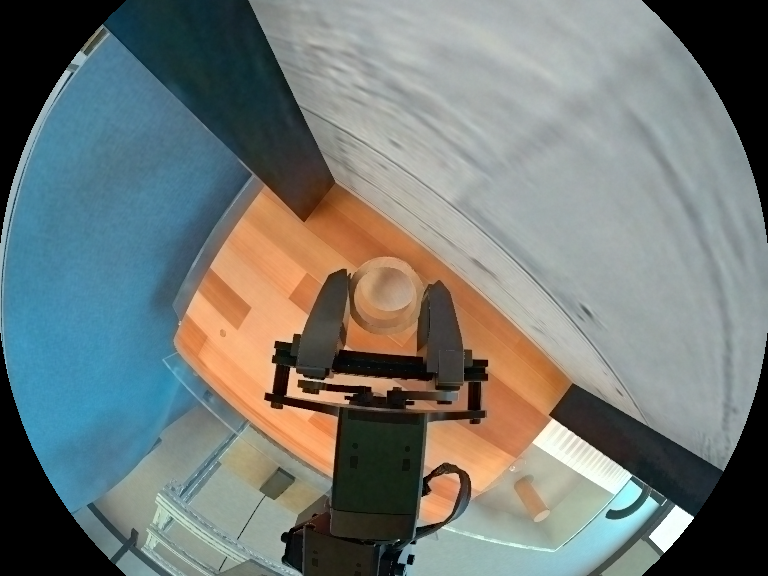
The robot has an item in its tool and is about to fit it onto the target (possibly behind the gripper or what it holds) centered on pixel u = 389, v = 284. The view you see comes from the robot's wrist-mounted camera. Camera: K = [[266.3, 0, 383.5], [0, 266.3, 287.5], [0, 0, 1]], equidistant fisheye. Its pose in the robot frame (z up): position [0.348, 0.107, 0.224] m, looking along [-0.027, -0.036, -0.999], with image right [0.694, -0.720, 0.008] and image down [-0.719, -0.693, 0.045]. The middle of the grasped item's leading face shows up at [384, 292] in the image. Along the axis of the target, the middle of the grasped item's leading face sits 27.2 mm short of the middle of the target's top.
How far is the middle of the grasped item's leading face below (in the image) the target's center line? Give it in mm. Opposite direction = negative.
3.9
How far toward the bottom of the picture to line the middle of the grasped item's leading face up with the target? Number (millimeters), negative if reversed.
-3.9
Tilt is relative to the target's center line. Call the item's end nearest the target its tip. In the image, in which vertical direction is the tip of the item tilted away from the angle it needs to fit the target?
Up
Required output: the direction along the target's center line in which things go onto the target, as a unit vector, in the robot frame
[0.00, 0.00, -1.00]
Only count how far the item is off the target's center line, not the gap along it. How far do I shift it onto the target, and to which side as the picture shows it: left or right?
3.4 mm to the right
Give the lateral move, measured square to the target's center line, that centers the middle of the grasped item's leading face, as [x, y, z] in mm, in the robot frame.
[5.2, 0.3, 0.0]
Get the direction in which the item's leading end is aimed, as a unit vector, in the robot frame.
[0.09, 0.10, -0.99]
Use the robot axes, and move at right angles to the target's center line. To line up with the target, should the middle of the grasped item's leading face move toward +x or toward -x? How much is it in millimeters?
+x, 5.2 mm
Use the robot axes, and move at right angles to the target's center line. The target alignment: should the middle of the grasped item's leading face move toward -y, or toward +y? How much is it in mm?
+y, 0.3 mm
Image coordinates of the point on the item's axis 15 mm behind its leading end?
[385, 298]
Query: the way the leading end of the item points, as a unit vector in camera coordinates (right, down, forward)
[-0.02, -0.18, 0.98]
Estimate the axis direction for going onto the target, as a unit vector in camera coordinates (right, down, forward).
[-0.01, -0.04, 1.00]
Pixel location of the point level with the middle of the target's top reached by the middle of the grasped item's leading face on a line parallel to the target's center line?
[384, 290]
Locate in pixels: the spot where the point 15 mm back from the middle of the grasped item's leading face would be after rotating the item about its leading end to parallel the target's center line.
[385, 294]
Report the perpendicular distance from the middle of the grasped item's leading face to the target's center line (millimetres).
5.2 mm
